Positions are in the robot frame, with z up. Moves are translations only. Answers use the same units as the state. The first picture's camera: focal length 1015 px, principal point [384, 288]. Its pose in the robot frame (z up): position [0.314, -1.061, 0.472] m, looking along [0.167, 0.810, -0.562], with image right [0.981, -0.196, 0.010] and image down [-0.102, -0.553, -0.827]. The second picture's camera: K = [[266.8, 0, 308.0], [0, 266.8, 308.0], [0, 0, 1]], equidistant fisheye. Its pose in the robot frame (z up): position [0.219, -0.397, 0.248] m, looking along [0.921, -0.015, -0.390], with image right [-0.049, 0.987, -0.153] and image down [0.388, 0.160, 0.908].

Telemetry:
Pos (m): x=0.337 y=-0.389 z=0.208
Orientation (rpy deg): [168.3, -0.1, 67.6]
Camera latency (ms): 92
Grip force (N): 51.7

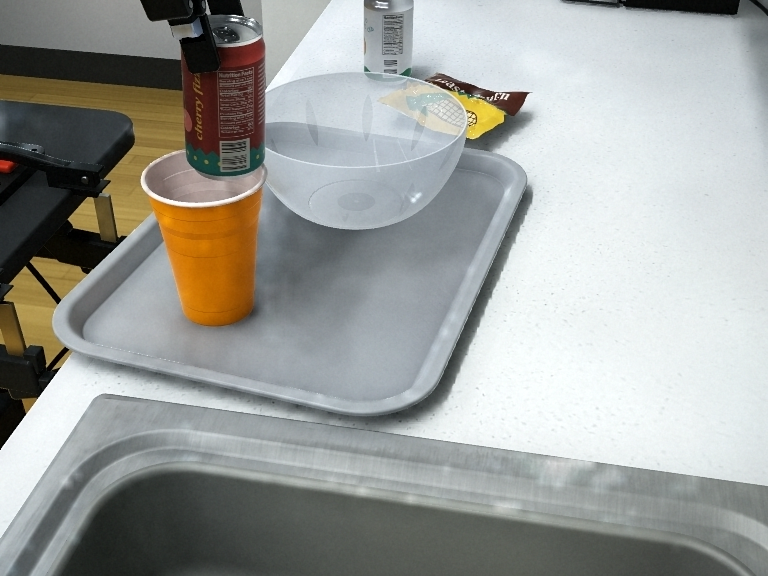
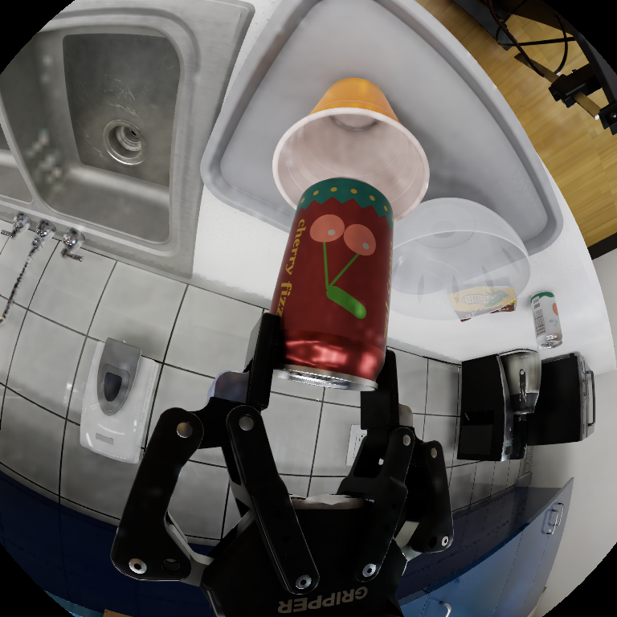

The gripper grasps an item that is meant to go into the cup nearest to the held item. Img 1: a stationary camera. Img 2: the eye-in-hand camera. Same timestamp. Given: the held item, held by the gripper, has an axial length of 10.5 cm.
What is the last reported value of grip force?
51.7 N

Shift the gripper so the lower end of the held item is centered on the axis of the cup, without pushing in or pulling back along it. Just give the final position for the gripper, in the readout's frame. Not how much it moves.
x=0.321 y=-0.390 z=0.208

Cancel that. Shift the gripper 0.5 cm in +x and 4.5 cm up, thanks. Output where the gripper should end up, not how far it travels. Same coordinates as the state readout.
x=0.342 y=-0.389 z=0.253
